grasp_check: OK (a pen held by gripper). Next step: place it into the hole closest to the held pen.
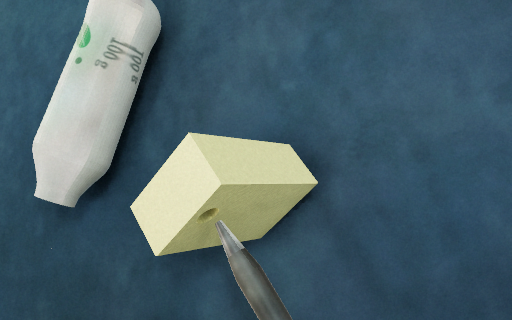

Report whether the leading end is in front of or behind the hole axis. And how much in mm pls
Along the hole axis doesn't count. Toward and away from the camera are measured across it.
Behind, 3.5 mm
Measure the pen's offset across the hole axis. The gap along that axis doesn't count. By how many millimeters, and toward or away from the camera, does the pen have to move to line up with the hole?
3.5 mm toward the camera.
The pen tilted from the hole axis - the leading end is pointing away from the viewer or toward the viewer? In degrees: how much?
Toward, 7°
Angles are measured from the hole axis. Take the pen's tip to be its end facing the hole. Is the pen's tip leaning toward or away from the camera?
It's leaning toward the camera.
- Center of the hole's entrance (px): [207, 215]
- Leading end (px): [218, 222]
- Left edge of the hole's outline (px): [196, 222]
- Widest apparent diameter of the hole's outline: 26 px
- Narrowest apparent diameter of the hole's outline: 10 px
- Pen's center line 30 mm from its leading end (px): [262, 297]
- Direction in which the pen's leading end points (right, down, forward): [-0.52, -0.79, 0.31]
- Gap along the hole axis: 2.8 mm
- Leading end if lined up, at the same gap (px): [211, 222]
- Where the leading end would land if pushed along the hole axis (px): [214, 216]
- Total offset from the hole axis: 4.0 mm
